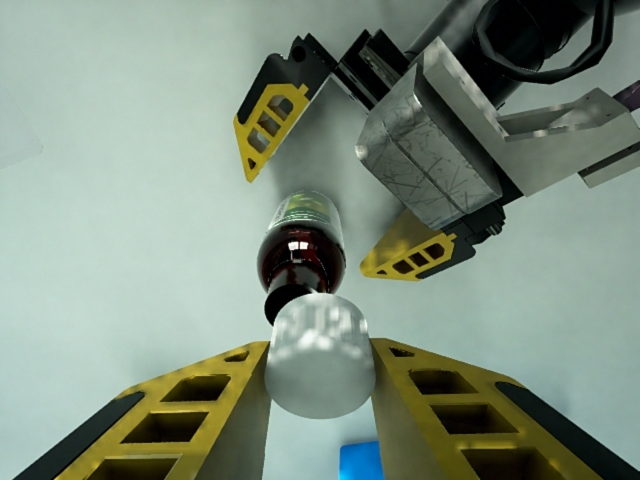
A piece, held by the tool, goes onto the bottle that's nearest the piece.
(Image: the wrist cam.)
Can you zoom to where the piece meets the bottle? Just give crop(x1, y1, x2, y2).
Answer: crop(200, 210, 430, 440)
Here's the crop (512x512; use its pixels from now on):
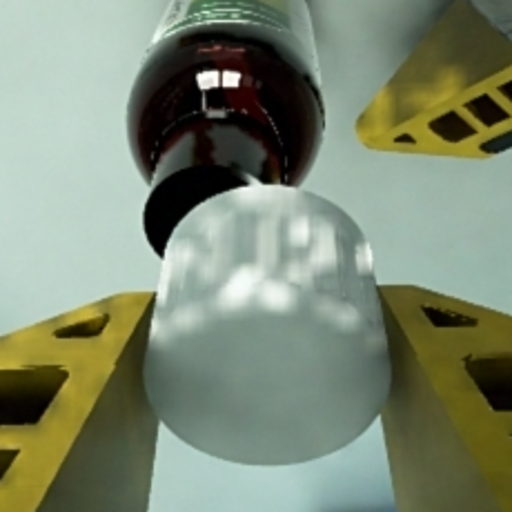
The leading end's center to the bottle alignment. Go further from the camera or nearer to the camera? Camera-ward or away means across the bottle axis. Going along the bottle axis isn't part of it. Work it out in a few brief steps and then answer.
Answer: Leading end at [268, 270], bottle at [211, 224]
Gap along the axis ≈ 25.4 mm
Pushed straight on, it lands at [268, 174]
Its miss has a component of 53.8 px nearer to the camera
Scale that way ≈ 4.61 px/mm
Offset = 53.8 / 4.61 = 11.7 mm
So: further
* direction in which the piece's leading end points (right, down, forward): [0.01, -0.42, 0.91]
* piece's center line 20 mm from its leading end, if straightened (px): [267, 388]
